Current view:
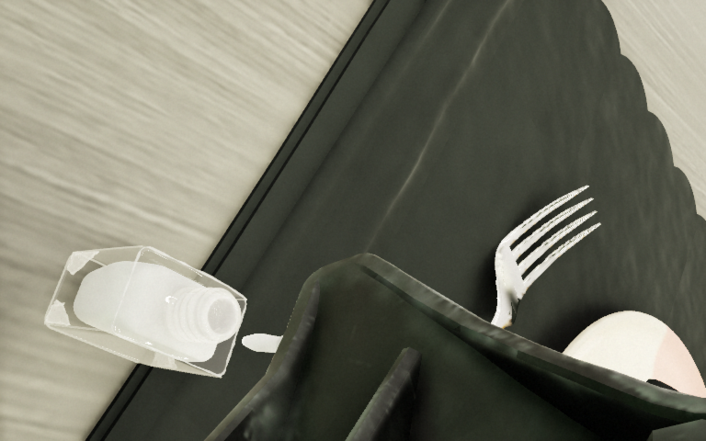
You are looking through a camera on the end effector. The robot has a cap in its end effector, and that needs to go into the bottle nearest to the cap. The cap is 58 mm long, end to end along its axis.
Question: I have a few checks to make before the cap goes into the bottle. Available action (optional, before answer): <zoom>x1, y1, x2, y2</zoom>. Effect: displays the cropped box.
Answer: <zoom>170, 250, 320, 400</zoom>
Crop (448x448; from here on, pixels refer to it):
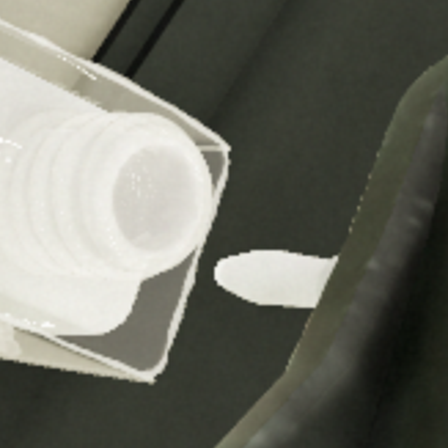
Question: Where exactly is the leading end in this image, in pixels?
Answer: (228, 272)
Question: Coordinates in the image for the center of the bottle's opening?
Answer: (157, 198)
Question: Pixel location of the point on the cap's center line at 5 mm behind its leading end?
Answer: (273, 277)
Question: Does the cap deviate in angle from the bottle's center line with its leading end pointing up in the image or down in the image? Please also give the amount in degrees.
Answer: Up, 1°
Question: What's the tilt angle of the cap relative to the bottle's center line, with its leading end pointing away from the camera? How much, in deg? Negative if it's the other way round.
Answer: 1
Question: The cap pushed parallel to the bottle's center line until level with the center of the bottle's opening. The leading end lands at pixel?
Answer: (200, 269)
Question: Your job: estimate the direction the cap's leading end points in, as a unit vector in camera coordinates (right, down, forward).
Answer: [-0.71, 0.02, 0.70]
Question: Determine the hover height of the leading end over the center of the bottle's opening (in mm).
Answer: 3 mm
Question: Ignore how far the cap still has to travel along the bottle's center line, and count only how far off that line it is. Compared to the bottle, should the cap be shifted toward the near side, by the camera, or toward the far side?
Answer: Toward the near side, 4 mm.
